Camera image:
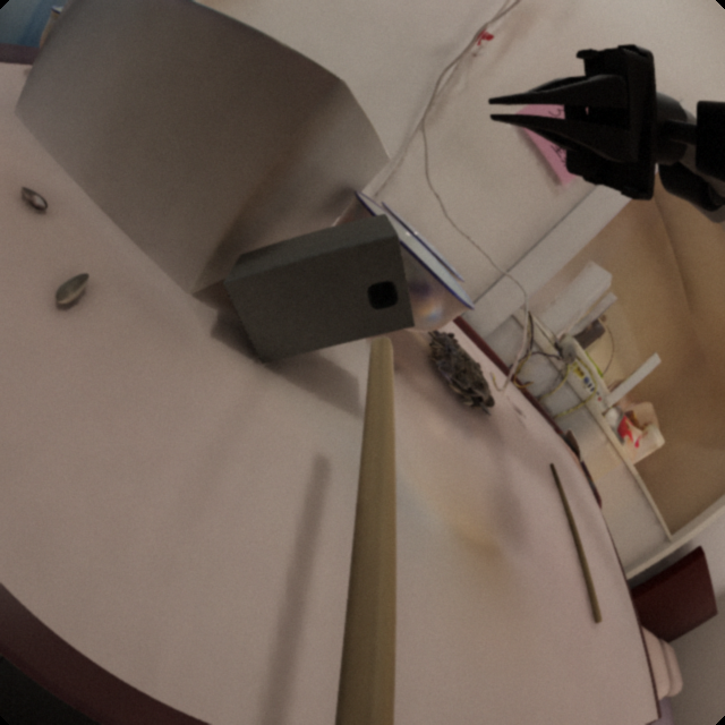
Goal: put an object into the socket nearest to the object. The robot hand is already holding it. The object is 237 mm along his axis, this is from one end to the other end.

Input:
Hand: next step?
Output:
Swing the object's rear end 6.0° right and 10.0° farther from the camera, pivoting on its leading end. Move the object 4.8 mm right. Then push it straight in.
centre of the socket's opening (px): [382, 295]
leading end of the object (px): [381, 344]
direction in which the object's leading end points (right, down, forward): [0.06, -0.50, 0.86]
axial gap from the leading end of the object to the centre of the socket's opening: 32.1 mm
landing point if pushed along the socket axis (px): [371, 299]
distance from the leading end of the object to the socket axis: 4.8 mm
